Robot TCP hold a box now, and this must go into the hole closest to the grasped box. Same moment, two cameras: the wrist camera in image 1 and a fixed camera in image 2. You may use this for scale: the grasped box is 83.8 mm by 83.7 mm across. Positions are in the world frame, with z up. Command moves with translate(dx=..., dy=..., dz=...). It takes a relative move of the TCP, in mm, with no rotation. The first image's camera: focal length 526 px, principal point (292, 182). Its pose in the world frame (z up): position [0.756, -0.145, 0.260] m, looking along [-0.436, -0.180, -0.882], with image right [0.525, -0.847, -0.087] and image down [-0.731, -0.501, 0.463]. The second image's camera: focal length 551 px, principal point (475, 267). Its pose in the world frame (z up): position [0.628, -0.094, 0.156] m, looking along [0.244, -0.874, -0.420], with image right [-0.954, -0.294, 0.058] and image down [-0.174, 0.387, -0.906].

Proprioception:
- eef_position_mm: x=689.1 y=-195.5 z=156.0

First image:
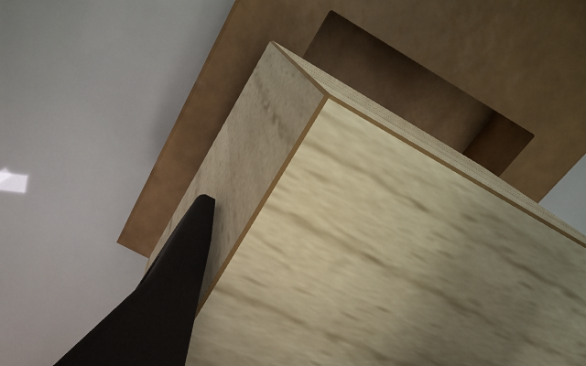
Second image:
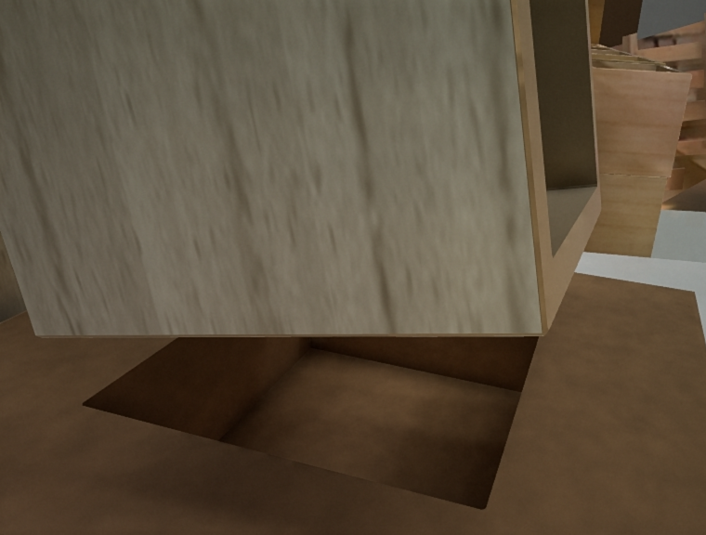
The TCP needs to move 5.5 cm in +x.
translate(dx=55.0, dy=0.0, dz=0.0)
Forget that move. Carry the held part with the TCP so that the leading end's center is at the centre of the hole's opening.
translate(dx=12.2, dy=-14.0, dz=-29.9)
